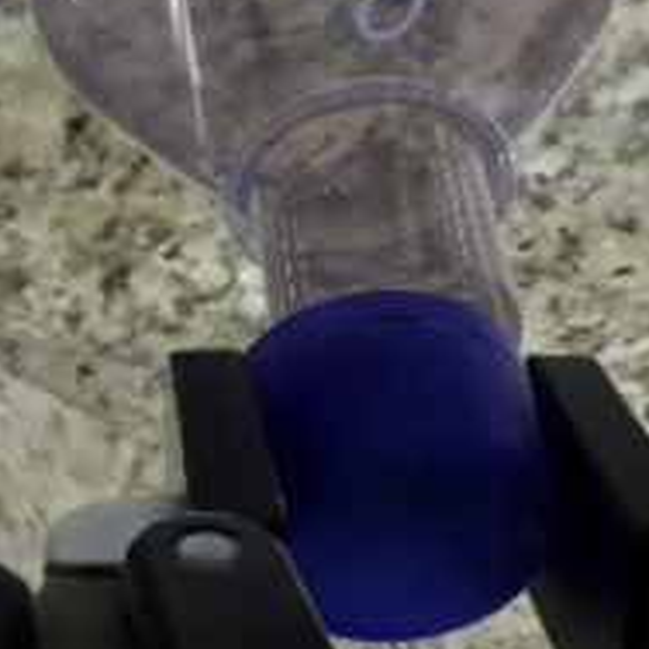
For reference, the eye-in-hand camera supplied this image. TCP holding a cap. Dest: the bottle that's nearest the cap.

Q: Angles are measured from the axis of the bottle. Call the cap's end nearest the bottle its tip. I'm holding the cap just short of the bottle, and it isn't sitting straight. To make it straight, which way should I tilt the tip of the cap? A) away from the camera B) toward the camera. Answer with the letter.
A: B
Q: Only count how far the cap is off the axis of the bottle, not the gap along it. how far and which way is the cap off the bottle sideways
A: 3.3 mm left
